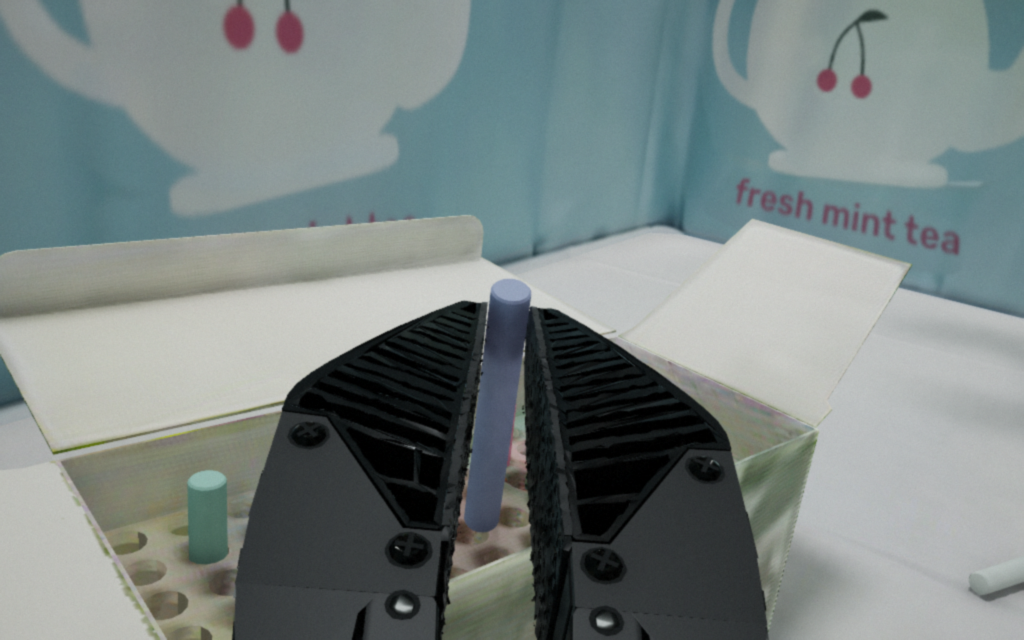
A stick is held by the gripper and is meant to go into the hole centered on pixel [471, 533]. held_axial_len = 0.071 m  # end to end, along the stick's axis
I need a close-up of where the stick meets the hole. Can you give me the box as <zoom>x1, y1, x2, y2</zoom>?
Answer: <zoom>370, 390, 540, 560</zoom>
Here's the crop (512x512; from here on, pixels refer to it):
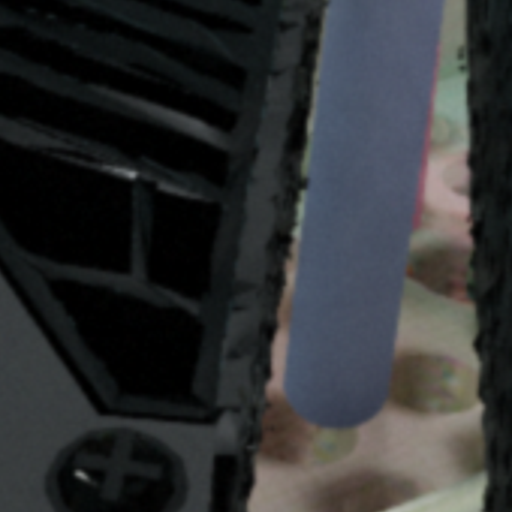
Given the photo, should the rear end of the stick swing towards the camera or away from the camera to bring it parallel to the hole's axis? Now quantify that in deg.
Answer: Away, 20°
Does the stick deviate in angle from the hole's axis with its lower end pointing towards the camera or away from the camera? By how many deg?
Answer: Away, 20°
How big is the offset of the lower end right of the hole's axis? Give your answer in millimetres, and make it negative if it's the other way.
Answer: 2.1
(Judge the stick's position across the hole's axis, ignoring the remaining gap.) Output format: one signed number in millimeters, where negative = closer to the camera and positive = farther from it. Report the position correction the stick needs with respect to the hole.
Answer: -3.8
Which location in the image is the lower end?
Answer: (335, 385)
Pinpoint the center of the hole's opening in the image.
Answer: (304, 432)
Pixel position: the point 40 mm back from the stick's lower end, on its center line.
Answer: (381, 37)
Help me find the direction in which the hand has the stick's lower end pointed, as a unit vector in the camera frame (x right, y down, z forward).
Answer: [-0.10, 0.77, 0.63]
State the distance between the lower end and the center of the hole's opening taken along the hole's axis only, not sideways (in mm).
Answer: 2.2 mm
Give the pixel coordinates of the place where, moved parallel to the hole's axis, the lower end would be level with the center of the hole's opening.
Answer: (333, 408)
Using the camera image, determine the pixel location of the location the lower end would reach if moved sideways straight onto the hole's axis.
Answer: (306, 409)
